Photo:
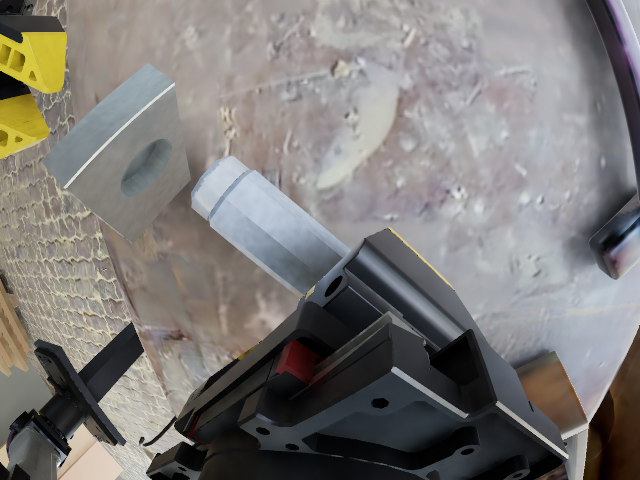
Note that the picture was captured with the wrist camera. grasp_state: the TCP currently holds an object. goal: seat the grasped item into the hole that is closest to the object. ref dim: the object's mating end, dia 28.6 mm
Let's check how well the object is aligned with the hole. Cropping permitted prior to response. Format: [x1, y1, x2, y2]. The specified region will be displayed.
[60, 100, 380, 420]
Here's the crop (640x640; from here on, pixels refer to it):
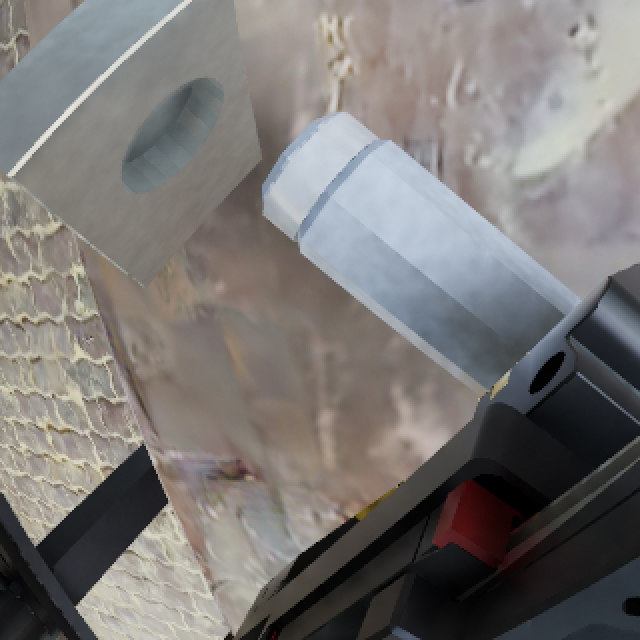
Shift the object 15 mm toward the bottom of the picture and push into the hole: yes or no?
No. Swing the object's back end 4 degrees toward the viewer, pivoting on its leading end. Then make that move, and guide it straight in.
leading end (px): [296, 156]
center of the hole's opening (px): [174, 136]
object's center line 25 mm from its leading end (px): [382, 228]
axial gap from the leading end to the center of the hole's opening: 27 mm
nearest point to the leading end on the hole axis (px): [255, 208]
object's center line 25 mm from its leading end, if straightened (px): [382, 227]
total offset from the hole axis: 15 mm
